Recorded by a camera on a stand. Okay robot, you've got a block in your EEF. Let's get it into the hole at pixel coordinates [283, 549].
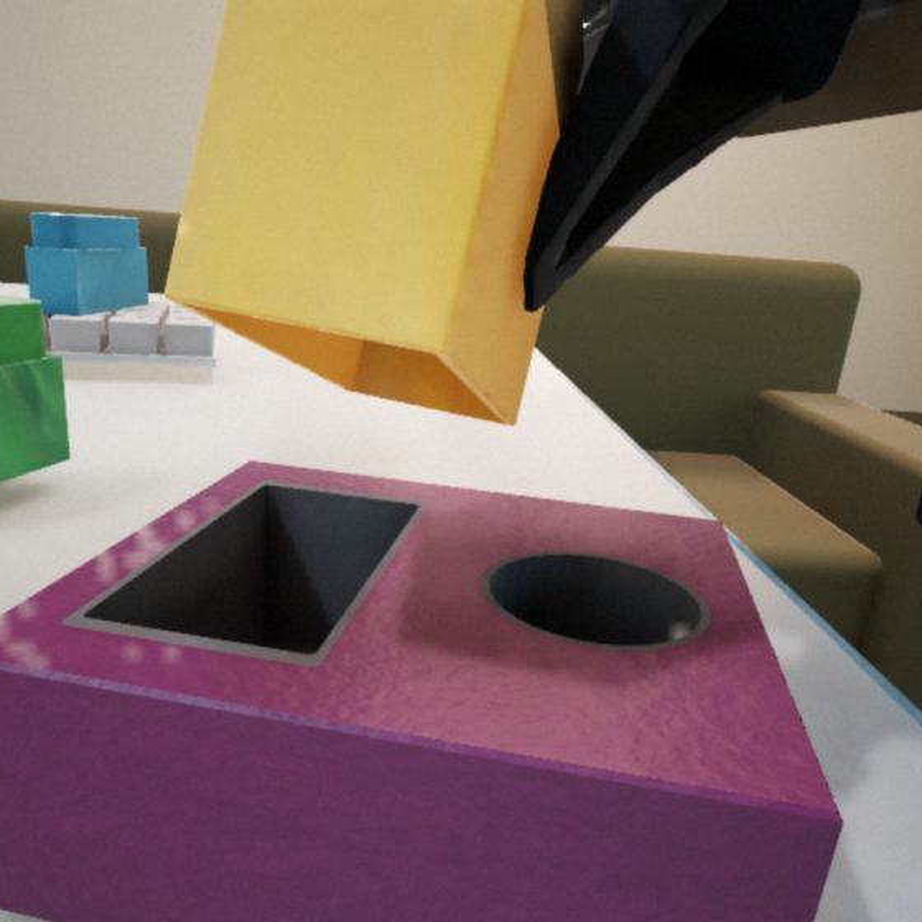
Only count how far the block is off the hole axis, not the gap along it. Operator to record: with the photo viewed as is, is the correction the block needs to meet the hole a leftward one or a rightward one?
Leftward
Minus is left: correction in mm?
-13.8 mm
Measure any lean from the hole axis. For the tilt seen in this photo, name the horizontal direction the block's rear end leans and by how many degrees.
Right, 11°
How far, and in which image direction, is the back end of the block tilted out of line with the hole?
11° to the right
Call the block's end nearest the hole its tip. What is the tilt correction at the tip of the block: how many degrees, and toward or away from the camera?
16° away from the camera
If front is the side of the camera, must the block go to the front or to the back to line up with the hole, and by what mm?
To the back, 17.6 mm.
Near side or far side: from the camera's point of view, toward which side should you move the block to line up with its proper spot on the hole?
Far side
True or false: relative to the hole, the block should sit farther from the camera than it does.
True
